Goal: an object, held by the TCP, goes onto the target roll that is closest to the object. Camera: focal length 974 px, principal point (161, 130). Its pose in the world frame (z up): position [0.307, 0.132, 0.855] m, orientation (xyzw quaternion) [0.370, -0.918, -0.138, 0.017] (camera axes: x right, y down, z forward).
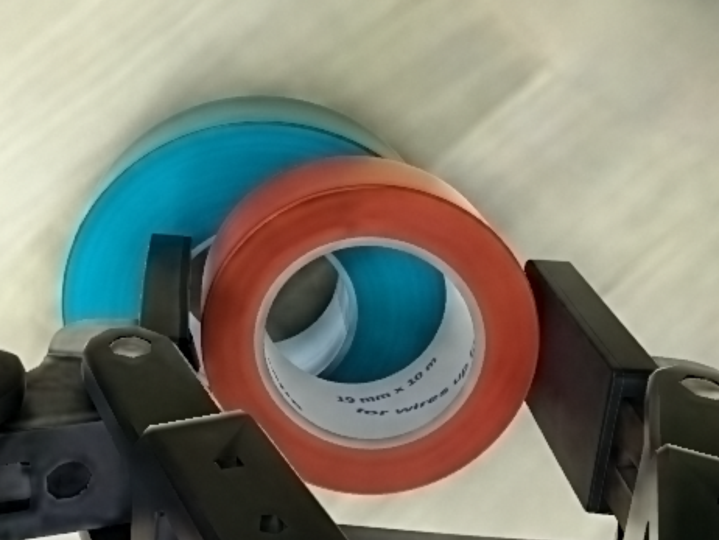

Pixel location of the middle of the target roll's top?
(259, 315)
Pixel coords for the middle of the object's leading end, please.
(351, 296)
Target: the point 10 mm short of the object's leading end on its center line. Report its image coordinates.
(359, 319)
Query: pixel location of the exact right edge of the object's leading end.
(503, 274)
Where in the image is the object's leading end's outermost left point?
(203, 318)
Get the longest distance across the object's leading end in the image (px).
302
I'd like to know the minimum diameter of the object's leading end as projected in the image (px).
277
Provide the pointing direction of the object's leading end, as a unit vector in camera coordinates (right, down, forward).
[0.06, -0.21, 0.98]
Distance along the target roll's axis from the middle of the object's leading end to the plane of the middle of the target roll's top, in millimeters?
1.9 mm
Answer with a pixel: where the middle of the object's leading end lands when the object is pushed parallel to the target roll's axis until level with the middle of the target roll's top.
(350, 292)
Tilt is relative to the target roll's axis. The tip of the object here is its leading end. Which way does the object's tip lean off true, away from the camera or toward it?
Away
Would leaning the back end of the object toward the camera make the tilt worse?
Yes
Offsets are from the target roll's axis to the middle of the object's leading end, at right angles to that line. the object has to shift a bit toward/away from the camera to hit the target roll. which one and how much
away, 2.1 mm
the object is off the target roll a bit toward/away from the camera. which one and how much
toward, 2.1 mm
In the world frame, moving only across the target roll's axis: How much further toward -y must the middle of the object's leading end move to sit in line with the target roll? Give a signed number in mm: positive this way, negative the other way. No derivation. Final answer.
-14.6
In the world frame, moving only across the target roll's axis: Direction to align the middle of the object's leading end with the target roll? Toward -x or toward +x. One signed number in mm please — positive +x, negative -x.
8.0
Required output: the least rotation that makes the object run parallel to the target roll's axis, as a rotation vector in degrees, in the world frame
[-3, -2, 0]
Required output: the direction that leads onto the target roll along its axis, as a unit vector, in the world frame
[0.00, 0.00, -1.00]
